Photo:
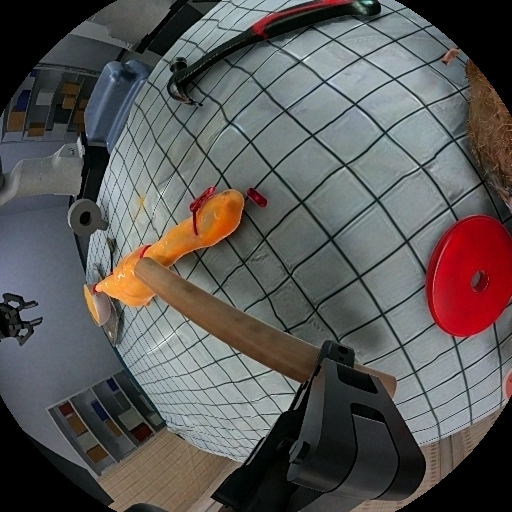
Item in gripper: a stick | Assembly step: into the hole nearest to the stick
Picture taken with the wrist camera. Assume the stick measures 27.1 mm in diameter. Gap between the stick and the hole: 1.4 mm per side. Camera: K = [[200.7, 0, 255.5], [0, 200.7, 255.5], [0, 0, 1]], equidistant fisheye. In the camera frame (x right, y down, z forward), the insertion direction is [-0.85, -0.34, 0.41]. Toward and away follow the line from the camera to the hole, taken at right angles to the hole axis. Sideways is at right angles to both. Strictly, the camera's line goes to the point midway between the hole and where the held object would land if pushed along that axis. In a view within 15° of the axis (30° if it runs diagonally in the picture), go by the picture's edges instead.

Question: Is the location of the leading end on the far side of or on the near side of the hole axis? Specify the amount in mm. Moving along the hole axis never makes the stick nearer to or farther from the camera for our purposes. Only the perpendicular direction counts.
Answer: Unclear from this view: probably between 3.0 mm to the near side and 7.0 mm to the far side. A closer look or another angle would help.
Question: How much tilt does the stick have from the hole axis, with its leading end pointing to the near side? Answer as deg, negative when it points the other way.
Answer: 1
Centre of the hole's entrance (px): (86, 218)
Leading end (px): (144, 268)
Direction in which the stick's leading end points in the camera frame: [-0.86, -0.34, 0.39]
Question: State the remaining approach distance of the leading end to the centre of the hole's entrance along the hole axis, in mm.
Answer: Unclear from this far: roughly 231 to 277 mm. A closer look would help.
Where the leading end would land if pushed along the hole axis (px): (85, 218)
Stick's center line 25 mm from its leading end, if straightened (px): (157, 278)
